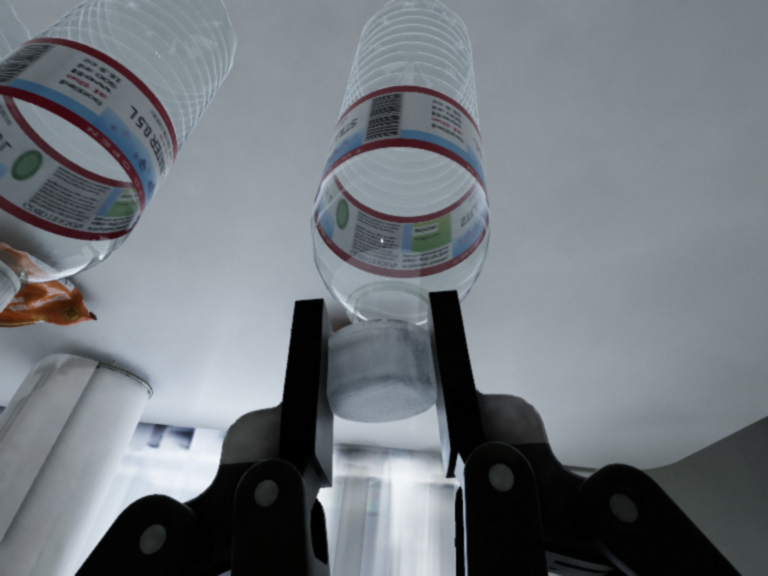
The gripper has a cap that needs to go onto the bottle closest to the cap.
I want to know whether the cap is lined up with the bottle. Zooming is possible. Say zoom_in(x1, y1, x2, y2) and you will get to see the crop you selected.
zoom_in(250, 200, 580, 530)
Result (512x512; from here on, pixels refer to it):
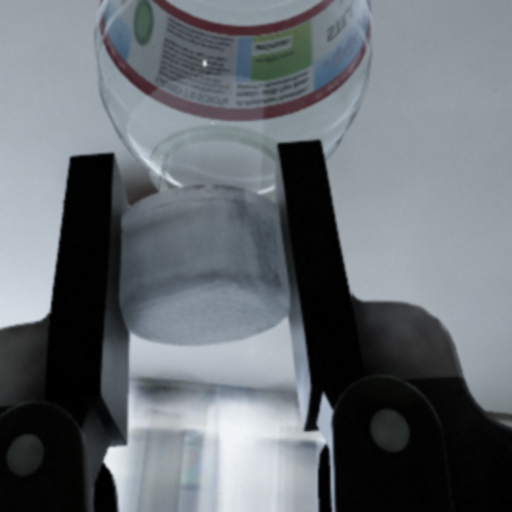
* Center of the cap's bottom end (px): (200, 232)
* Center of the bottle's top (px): (221, 177)
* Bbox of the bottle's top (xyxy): [148, 131, 296, 217]
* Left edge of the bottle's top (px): (148, 171)
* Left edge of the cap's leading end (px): (114, 236)
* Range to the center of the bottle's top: 13.6 cm
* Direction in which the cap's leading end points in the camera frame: [-0.07, -0.78, 0.62]
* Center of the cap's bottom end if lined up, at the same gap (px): (214, 271)
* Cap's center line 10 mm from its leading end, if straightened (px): (194, 288)
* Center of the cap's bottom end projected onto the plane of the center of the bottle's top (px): (209, 135)
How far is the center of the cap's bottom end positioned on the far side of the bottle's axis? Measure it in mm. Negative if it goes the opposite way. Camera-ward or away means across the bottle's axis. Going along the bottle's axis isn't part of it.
-13.2
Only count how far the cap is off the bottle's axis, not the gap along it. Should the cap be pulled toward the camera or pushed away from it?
pushed
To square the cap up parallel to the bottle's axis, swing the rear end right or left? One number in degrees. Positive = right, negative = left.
-8
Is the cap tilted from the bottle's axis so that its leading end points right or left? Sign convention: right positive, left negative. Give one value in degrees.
-8
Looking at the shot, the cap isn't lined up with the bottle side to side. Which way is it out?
Left
